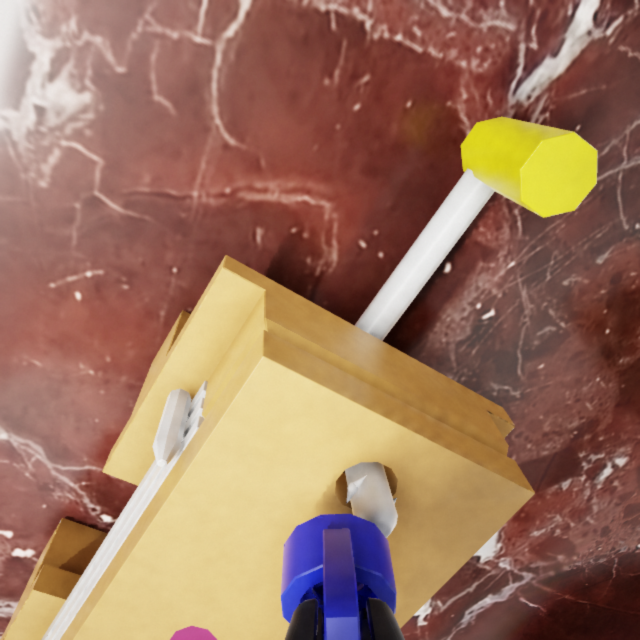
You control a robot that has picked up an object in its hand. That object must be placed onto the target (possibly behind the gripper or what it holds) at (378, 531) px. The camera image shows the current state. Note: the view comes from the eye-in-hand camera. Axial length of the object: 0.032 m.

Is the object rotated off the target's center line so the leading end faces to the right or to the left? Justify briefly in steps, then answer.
Leading end at (336, 550)
10 mm back along its center line: (338, 594)
If it were straight, that would be at (342, 594)
The difference has a component of 3.9 px to the left
At about 5.35 px/mm, that's 3.9 / 5.35 = 0.7 mm
Its rear end leans asin(0.7 / 10) = 4° that way, so its leading end points to the right
So: Right
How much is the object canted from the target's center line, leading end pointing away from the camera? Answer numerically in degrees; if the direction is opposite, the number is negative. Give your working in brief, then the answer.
If it were straight, the object would be seen about 50° from end-on
It's seen about 49° from end-on
Its rear end leans 50 - 49 = 1° nearer to the camera, so its leading end points further from the camera
So: +1
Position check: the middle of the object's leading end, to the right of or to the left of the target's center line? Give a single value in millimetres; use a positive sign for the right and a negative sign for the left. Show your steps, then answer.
Leading end at (336, 550), target at (378, 531)
Gap along the axis ≈ 2.1 mm
Pushed straight on, it lands at (335, 542)
Its miss has a component of 45.1 px to the left
Scale that way ≈ 4.82 px/mm
Offset = 45.1 / 4.82 = 9.4 mm
So: -9.4
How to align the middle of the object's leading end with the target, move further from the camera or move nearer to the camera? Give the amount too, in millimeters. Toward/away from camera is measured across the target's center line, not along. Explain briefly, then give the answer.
Leading end at (336, 550), target at (378, 531)
Gap along the axis ≈ 2.1 mm
Pushed straight on, it lands at (335, 542)
Its miss has a component of 2.1 px further from the camera
Scale that way ≈ 3.45 px/mm
Offset = 2.1 / 3.45 = 0.6 mm
So: 0.6 mm nearer
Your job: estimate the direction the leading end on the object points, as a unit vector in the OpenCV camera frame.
[-0.01, -0.43, 0.90]
